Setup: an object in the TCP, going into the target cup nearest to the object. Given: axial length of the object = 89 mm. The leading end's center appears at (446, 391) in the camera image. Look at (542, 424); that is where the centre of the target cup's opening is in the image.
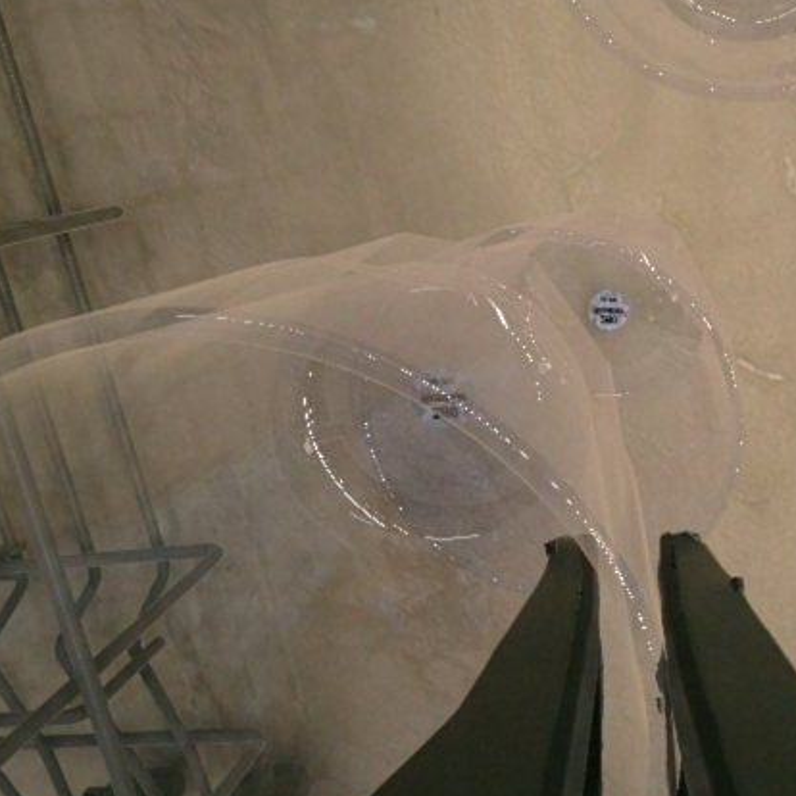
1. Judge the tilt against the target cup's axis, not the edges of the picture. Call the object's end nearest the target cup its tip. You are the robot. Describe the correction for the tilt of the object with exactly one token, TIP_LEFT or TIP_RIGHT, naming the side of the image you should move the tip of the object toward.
TIP_RIGHT

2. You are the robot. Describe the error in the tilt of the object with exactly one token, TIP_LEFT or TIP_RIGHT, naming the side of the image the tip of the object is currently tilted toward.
TIP_LEFT

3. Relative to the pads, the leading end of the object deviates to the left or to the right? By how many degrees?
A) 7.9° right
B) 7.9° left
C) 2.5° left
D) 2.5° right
D

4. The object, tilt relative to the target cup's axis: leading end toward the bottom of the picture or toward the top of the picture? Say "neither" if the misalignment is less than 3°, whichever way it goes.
neither

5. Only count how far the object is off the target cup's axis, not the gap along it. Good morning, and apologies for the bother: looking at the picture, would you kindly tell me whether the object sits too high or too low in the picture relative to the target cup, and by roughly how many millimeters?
Too high, by 11 mm

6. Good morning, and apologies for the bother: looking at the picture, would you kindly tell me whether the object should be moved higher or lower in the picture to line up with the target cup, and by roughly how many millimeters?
Lower, by 11 mm
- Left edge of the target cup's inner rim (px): (365, 411)
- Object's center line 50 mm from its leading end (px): (363, 525)
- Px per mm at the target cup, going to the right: 4.7
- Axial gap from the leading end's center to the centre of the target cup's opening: 11 mm
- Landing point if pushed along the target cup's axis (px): (465, 371)
